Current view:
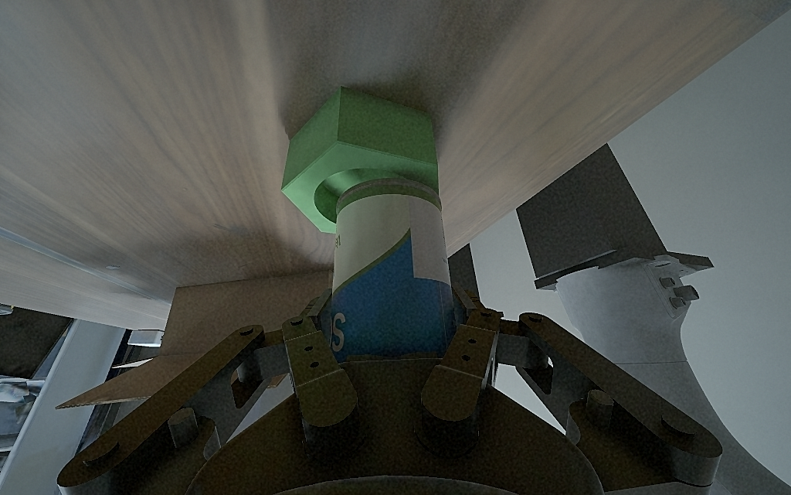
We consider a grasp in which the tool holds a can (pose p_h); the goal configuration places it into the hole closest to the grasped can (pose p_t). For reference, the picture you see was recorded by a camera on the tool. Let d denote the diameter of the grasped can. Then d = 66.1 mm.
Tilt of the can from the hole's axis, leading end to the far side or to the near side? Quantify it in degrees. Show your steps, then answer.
Leading end at (389, 210)
50 mm back along its center line: (391, 287)
If it were straight, that would be at (392, 286)
The difference has a component of 0.8 px to the far side
At about 0.49 px/mm, that's 0.8 / 0.49 = 1.6 mm
Its rear end leans asin(1.6 / 50) = 2° that way, so its leading end points to the near side
=> near side, 2°
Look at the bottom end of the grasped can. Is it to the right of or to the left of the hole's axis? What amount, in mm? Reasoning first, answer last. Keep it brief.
Leading end at (389, 210), hole at (368, 205)
Gap along the axis ≈ 3.7 mm
Pushed straight in, it lands at (389, 206)
Its miss has a component of 20.4 px right
Scale that way ≈ 1.55 px/mm
Offset = 20.4 / 1.55 = 13.2 mm
=> right, 13.2 mm
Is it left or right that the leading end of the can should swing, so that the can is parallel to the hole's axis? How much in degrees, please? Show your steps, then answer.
Leading end at (389, 210)
50 mm back along its center line: (391, 287)
If it were straight, that would be at (392, 286)
The difference has a component of 0.4 px left
At about 1.78 px/mm, that's 0.4 / 1.78 = 0.2 mm
Its rear end leans asin(0.2 / 50) = 0° that way
=> 0°
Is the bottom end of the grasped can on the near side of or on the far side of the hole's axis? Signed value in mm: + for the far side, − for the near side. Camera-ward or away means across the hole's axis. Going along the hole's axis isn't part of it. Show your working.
Leading end at (389, 210), hole at (368, 205)
Gap along the axis ≈ 3.7 mm
Pushed straight in, it lands at (389, 206)
Its miss has a component of 1.0 px to the far side
Scale that way ≈ 0.89 px/mm
Offset = 1.0 / 0.89 = 1.1 mm
=> 1.1
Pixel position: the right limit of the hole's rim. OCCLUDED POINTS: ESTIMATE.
(420, 204)
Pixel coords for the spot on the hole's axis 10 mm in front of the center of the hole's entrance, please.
(368, 218)
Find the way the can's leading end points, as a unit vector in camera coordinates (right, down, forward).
[-0.04, -0.92, 0.38]
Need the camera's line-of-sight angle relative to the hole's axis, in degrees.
56°
